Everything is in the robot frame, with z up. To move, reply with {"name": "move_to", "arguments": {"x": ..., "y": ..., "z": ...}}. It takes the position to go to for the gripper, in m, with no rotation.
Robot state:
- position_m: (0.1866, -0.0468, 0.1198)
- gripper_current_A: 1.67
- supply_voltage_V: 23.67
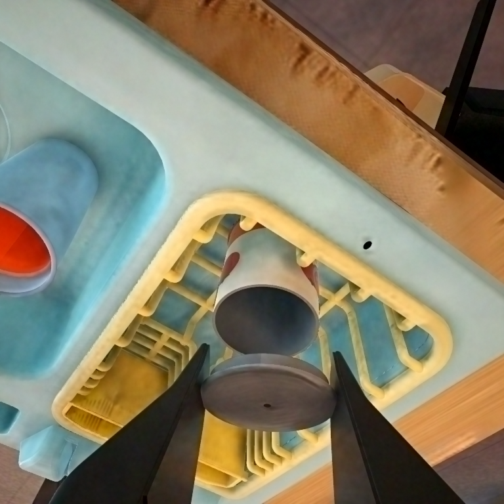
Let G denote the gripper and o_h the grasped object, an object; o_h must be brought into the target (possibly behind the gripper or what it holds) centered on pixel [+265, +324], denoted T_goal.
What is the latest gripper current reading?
1.67 A
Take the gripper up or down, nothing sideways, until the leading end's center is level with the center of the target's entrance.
{"name": "move_to", "arguments": {"x": 0.1866, "y": -0.0468, "z": 0.0844}}
